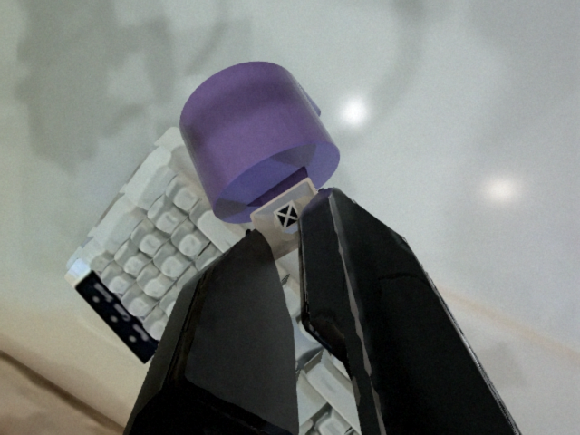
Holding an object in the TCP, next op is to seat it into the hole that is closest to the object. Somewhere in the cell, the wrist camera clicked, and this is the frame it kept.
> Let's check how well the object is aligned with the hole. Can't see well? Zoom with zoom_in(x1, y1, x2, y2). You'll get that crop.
zoom_in(210, 140, 330, 260)
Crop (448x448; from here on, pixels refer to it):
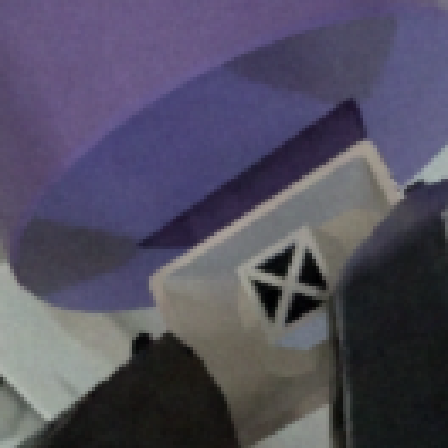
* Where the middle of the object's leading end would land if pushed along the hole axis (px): (252, 175)

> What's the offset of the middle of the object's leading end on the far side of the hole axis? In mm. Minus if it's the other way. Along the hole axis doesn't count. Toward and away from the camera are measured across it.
-2.9
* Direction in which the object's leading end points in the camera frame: [-0.40, -0.86, 0.32]

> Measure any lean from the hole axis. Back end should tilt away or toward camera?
away

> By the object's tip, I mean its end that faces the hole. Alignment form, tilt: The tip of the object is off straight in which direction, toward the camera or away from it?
The tip is off straight by 2° away from the camera.
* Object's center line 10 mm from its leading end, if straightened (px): (325, 316)
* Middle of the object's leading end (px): (275, 219)

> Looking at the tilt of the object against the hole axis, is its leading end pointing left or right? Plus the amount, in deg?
Right, 2 degrees

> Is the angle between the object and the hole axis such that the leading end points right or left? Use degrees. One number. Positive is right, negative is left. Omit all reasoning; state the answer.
2
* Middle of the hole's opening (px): (261, 184)
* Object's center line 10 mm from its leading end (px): (320, 317)
